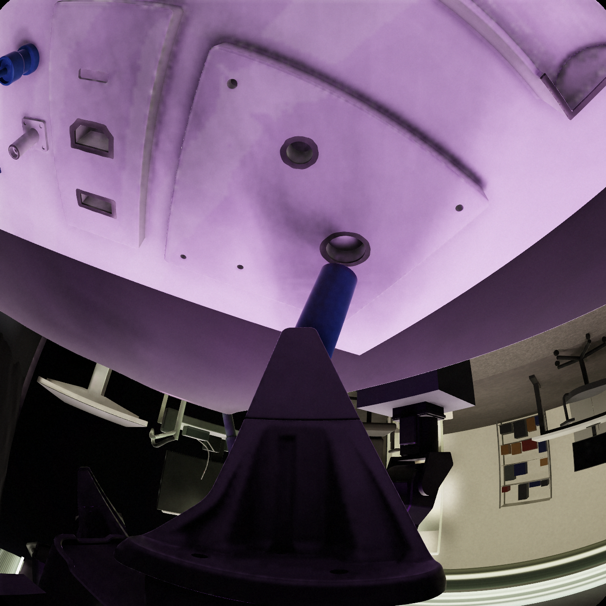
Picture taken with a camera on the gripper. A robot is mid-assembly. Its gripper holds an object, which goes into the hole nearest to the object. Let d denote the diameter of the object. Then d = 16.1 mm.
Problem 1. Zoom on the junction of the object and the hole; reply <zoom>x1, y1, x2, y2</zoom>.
<zoom>270, 170, 430, 330</zoom>
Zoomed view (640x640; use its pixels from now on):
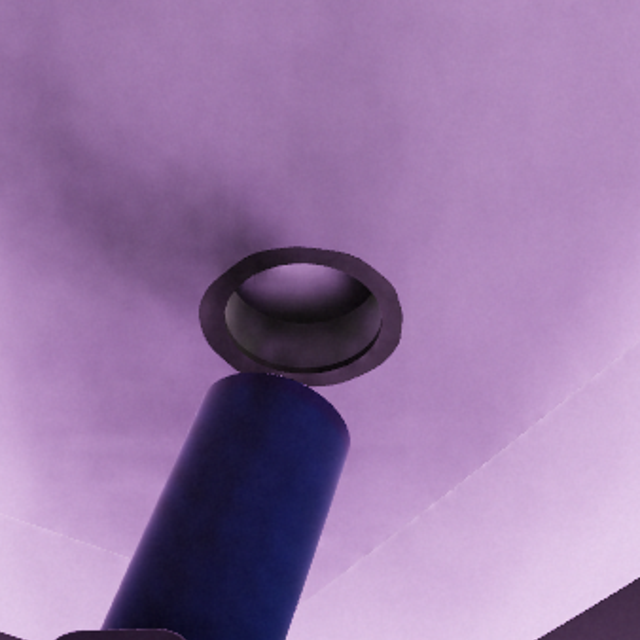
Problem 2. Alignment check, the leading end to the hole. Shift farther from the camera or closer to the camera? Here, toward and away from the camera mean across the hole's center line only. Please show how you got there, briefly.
Leading end at x=276, y=424, hole at x=303, y=321
Gap along the axis ≈ 12.4 mm
Pushed straight in, it lands at x=278, y=337
Its miss has a component of 16.1 px farther from the camera
Scale that way ≈ 6.33 px/mm
Offset = 16.1 / 6.33 = 2.5 mm
Answer: Closer
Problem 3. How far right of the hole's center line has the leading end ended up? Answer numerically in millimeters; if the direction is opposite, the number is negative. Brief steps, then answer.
Leading end at x=276, y=424, hole at x=303, y=321
Gap along the axis ≈ 12.4 mm
Pushed straight in, it lands at x=278, y=337
Its miss has a component of 24.3 px left
Scale that way ≈ 9.16 px/mm
Offset = 24.3 / 9.16 = 2.7 mm
Answer: -2.7
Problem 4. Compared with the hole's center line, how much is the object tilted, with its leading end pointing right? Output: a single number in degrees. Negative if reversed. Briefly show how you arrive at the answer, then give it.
Leading end at x=276, y=424
20 mm back along its center line: x=215, y=579
If it were straight, that would be at x=269, y=590
The difference has a component of 54.2 px left
At about 10.68 px/mm, that's 54.2 / 10.68 = 5.1 mm
Its rear end leans asin(5.1 / 20) = 15° that way, so its leading end points right
Answer: 15
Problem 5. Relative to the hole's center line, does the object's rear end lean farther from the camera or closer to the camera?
Closer
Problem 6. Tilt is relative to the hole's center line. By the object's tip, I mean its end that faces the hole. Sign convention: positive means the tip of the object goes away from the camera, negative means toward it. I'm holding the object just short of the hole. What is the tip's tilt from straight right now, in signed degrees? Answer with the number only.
2
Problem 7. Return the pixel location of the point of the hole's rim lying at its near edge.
x=304, y=263
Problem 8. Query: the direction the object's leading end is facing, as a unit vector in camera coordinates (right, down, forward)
[0.35, -0.78, 0.52]
